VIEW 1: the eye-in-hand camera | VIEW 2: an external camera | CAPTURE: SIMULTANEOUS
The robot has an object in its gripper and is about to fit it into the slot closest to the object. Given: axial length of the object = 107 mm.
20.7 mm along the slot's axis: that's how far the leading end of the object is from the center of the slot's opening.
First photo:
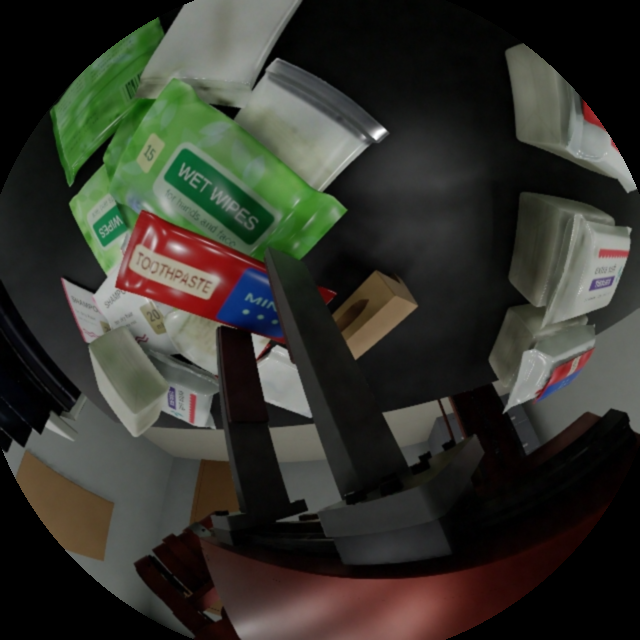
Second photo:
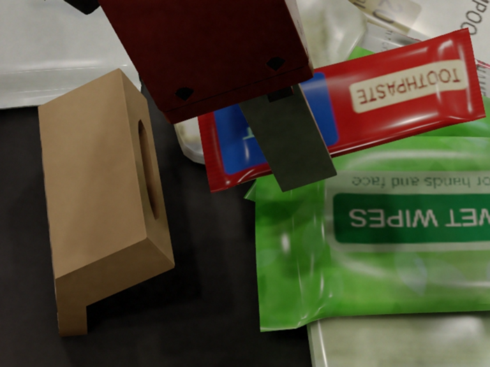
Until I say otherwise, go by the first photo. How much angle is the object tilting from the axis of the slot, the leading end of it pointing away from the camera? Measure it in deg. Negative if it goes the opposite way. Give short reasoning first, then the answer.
If it were straight, the object would be seen about 46° from end-on
It's seen about 56° from end-on
Its tail end leans 56 - 46 = 10° further from the camera, so its leading end points nearer to the camera
Answer: -10
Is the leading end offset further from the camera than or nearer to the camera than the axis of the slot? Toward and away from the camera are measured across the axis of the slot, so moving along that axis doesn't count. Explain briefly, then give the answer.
The first photo: leading end at (310, 321), slot at (339, 325)
The second photo: leading end at (201, 144), slot at (148, 168)
Let g be the gap along the axis, d the offset away from the first photo's camera, and s the offset downward in the first photo
s ≈ -0.3 mm
In the first photo it looks 17.3 mm out along the axis: 0.62 g + 0.78 d = 17.3
In the second photo it looks 21.5 mm out along the axis: 0.95 g + 0.3 d - 0.01 s = 21.5
Solving: g = 20.9 mm, d = 5.6 mm
Answer: Further
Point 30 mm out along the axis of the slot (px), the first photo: (305, 321)
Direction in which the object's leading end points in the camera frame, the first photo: [0.76, 0.28, 0.59]
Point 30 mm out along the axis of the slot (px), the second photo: (220, 135)
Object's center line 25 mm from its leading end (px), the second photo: (266, 126)
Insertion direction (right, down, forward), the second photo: [-0.89, 0.40, 0.24]
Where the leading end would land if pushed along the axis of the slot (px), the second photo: (152, 167)
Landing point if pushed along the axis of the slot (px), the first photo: (333, 324)
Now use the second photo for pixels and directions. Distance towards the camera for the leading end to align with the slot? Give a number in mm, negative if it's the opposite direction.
5.6
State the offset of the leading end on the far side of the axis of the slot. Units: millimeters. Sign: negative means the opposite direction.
5.6
